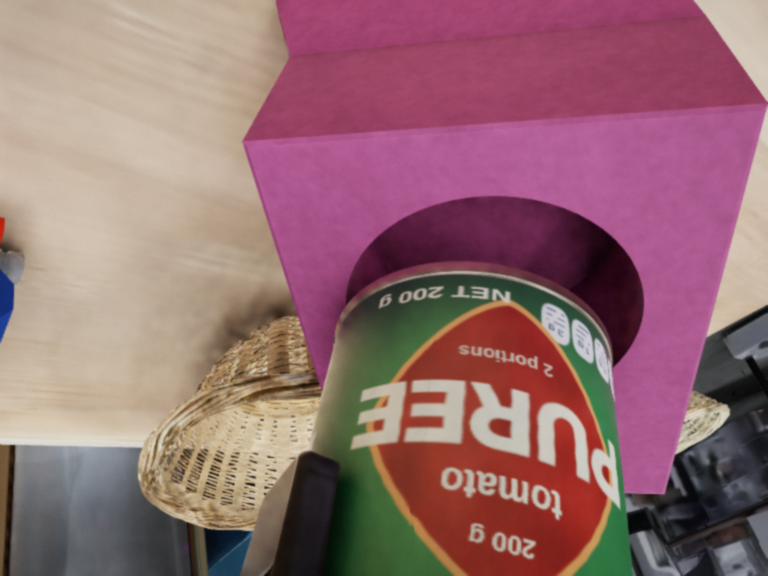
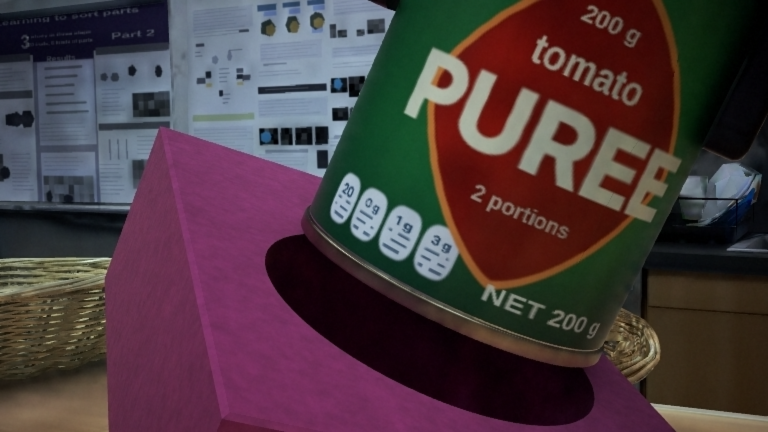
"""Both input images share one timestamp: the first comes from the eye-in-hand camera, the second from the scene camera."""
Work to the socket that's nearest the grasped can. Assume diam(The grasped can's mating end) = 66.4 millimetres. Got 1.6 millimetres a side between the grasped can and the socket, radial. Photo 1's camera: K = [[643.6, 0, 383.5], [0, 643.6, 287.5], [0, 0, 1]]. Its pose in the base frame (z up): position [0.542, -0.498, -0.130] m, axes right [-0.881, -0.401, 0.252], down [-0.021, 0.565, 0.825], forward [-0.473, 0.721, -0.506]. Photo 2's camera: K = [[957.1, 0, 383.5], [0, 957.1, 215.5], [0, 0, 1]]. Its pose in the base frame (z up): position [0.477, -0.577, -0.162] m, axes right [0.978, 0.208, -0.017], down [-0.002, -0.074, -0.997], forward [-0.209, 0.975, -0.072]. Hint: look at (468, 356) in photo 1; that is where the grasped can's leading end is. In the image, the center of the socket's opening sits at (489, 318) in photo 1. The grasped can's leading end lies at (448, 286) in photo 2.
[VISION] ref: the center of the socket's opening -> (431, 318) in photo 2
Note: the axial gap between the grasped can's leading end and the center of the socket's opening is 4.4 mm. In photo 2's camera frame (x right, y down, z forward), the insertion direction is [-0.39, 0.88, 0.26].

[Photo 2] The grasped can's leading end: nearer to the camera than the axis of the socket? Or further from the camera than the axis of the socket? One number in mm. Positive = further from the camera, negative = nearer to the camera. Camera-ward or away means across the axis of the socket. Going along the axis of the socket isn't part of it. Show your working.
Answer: Photo 2: leading end at (448, 286), socket at (431, 318)
Photo 1: leading end at (468, 356), socket at (489, 318)
Let g be the gap along the axis, d the offset away from photo 2's camera, and s the offset to the right in photo 2
s ≈ 0.3 mm
In photo 2 it looks 7.6 mm out along the axis: 0.94 g + 0.33 d = 7.6
In photo 1 it looks -5.0 mm across the axis (right is positive): -0.46 d - 0.89 s = -5.0
Solving: g = 4.5 mm, d = 10.3 mm
=> 10.3
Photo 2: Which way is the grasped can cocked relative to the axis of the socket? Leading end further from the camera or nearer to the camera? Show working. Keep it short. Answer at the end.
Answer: If it were straight, the grasped can would be seen about 73° from end-on
It's seen about 78° from end-on
Its tail end leans 78 - 73 = 5° further from the camera, so its leading end points nearer to the camera
=> Nearer
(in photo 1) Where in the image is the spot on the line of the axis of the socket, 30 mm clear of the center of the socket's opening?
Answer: (489, 420)
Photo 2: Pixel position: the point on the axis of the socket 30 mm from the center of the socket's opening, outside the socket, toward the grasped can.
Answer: (495, 182)
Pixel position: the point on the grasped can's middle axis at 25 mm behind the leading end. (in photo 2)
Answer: (500, 175)
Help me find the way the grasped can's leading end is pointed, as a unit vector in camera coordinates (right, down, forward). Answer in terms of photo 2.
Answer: [-0.40, 0.90, 0.17]
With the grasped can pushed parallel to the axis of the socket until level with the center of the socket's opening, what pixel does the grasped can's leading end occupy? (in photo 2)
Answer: (440, 304)
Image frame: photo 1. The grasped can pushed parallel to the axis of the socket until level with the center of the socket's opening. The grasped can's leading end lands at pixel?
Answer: (469, 343)
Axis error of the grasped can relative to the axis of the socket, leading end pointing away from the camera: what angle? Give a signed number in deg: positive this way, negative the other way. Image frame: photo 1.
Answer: -5
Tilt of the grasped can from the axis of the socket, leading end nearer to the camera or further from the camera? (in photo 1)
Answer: Nearer
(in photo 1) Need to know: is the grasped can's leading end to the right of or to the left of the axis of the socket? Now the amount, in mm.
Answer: 4.8 mm left
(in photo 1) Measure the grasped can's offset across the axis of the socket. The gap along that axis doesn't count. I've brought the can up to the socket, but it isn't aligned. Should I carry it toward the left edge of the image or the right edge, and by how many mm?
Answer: The right edge, 4.8 mm
